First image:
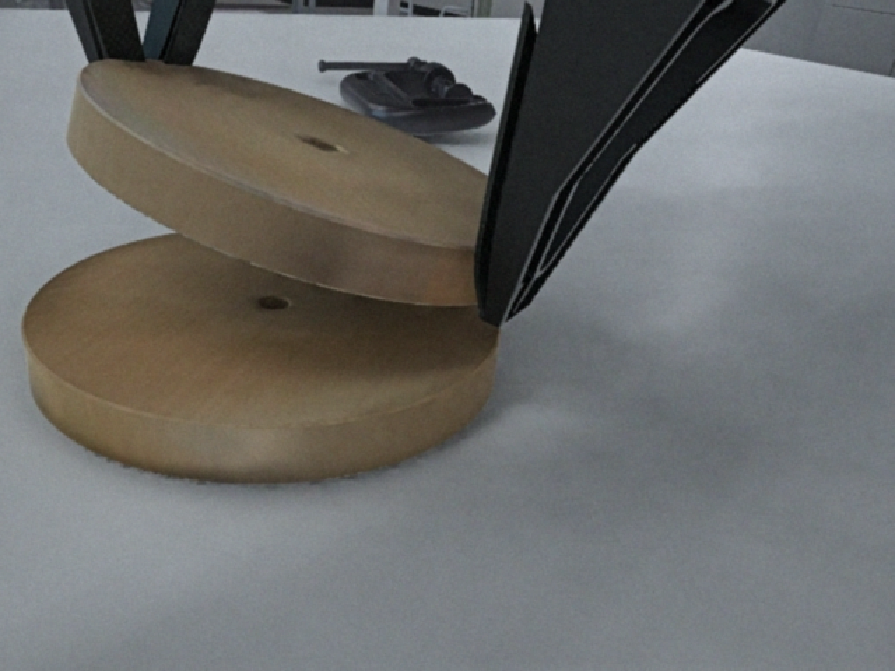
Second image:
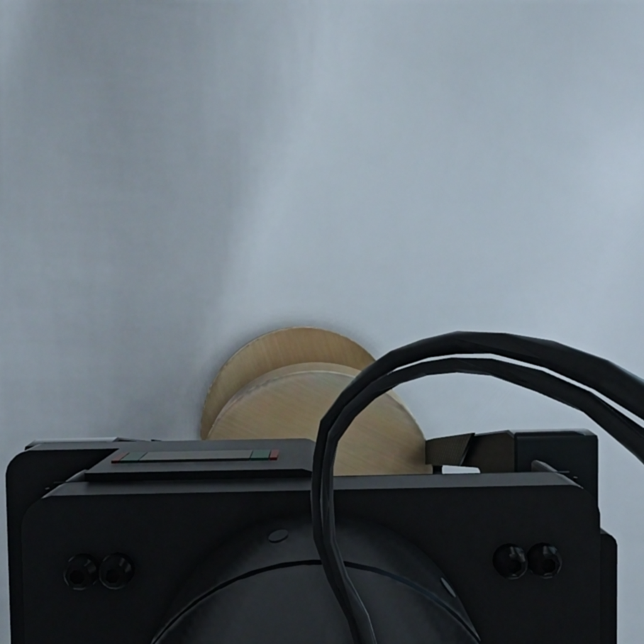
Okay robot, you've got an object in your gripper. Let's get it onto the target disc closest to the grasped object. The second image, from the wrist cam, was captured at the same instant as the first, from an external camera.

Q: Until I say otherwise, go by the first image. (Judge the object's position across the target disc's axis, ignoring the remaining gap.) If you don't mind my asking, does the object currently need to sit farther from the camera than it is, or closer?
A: closer
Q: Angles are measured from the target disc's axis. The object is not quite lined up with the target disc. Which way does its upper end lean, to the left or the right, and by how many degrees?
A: To the right, 15°
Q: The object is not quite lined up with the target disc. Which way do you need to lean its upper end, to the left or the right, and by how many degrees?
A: To the left, 15°
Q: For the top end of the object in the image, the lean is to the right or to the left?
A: right
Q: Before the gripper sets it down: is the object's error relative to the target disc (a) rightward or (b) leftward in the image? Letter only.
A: a
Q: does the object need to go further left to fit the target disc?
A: yes
